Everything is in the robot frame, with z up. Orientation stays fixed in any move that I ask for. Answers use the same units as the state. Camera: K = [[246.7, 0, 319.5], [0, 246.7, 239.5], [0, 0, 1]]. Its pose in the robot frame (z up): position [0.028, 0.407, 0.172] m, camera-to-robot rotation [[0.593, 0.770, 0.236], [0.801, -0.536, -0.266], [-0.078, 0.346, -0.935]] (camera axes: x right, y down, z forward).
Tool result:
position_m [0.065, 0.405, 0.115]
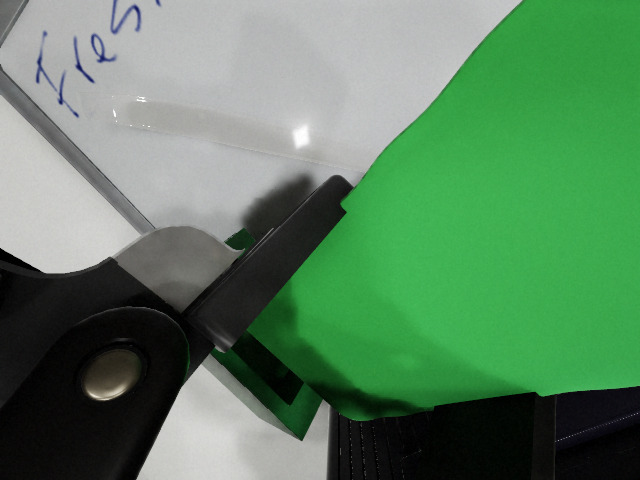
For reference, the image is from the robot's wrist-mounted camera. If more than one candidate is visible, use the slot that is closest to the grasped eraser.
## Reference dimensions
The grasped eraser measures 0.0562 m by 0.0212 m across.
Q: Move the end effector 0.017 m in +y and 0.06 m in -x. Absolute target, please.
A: [0.005, 0.422, 0.115]
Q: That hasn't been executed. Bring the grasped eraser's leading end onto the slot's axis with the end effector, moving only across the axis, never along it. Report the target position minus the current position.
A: [-0.005, -0.001, 0.002]
